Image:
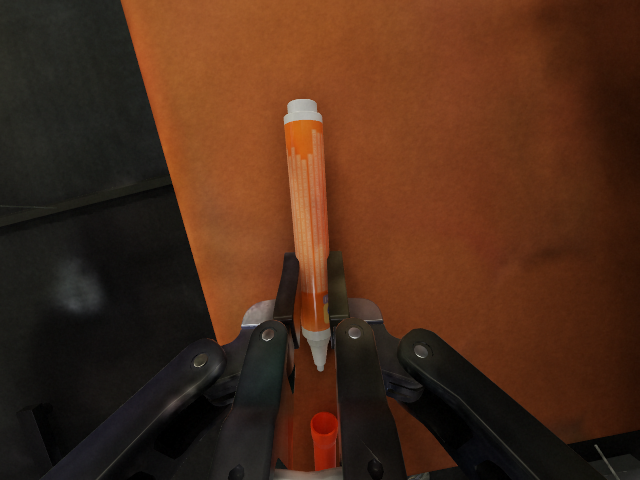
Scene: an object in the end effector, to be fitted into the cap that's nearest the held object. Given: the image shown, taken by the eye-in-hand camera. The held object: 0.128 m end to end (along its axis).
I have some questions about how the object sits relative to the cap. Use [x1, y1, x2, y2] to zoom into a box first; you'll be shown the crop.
[220, 290, 410, 480]
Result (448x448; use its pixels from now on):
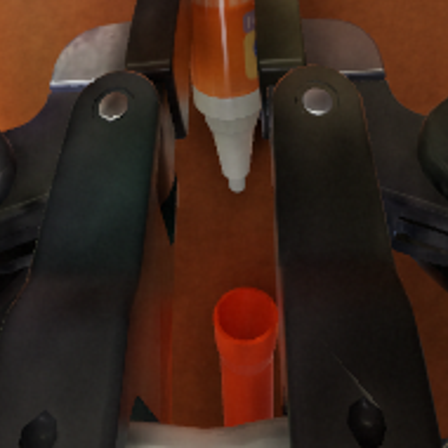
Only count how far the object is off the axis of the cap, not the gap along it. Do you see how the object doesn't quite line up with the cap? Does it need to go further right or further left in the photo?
It needs to go further right.
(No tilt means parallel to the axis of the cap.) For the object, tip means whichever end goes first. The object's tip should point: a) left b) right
a
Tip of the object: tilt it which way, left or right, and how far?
2° to the left
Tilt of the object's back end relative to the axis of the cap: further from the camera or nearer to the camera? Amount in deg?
8 degrees nearer
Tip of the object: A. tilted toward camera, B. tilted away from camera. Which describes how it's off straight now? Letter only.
B
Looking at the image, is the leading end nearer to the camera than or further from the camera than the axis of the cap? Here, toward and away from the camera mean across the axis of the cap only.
Further
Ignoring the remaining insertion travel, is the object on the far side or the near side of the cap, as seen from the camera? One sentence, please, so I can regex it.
It is on the far side.
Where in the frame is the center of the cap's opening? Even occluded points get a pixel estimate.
[245, 313]
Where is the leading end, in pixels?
[237, 188]
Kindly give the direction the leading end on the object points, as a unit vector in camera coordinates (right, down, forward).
[0.06, 0.97, 0.23]
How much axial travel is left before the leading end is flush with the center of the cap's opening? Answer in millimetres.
29.5 mm
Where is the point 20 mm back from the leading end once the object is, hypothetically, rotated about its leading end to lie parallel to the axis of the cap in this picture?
[234, 104]
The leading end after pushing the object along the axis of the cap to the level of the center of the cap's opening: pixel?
[241, 308]
